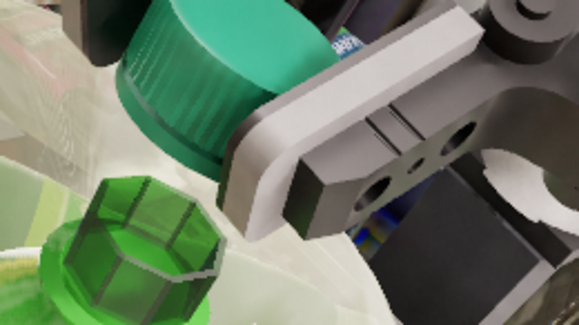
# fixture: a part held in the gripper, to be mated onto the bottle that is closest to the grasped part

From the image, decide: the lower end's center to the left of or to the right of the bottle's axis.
Left
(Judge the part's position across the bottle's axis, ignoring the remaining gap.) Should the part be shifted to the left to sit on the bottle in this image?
No
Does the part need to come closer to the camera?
No.
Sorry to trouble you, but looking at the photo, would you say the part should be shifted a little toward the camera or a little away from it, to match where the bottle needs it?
away
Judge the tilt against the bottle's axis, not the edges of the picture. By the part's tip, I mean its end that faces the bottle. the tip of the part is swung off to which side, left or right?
left
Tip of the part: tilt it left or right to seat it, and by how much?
Right by 2°
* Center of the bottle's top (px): [160, 225]
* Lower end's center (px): [208, 118]
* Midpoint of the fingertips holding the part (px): [191, 75]
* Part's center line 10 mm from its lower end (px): [241, 66]
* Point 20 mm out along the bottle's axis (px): [212, 136]
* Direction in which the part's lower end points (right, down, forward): [-0.47, 0.63, 0.62]
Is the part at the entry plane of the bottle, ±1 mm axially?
No
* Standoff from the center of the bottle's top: 24 mm
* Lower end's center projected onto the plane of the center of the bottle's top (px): [146, 227]
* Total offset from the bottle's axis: 3 mm
